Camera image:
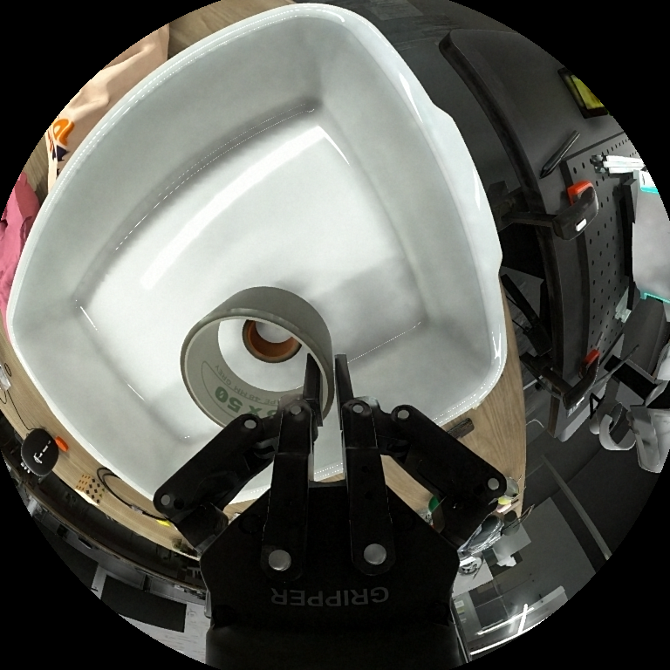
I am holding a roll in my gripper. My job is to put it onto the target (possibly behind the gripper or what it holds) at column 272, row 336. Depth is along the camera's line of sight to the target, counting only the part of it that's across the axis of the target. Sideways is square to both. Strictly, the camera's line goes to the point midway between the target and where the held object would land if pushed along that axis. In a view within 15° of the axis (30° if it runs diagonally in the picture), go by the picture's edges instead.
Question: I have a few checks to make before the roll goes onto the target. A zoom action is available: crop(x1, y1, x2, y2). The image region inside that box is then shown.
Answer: crop(200, 280, 370, 450)
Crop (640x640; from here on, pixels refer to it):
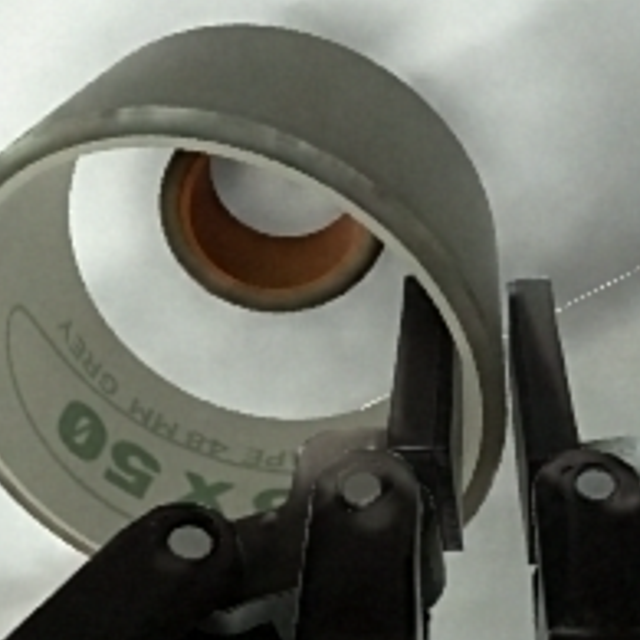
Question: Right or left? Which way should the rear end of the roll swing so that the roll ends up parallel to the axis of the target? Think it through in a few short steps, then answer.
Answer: Leading end at (262, 252)
30 mm back along its center line: (224, 337)
If it were straight, that would be at (239, 341)
The difference has a component of 14.6 px left
At about 6.35 px/mm, that's 14.6 / 6.35 = 2.3 mm
Its rear end leans asin(2.3 / 30) = 4° that way, so its leading end points right
=> right
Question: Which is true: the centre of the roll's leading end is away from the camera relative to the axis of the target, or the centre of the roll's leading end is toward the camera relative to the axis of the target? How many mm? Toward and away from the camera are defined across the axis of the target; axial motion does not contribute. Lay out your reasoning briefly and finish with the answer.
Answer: Leading end at (262, 252), target at (272, 212)
Gap along the axis ≈ 16.1 mm
Pushed straight on, it lands at (272, 215)
Its miss has a component of 2.3 px away from the camera
Scale that way ≈ 4.48 px/mm
Offset = 2.3 / 4.48 = 0.5 mm
=> away, 0.5 mm
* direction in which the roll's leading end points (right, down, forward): [-0.04, -0.40, 0.92]
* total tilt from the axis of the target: 4°
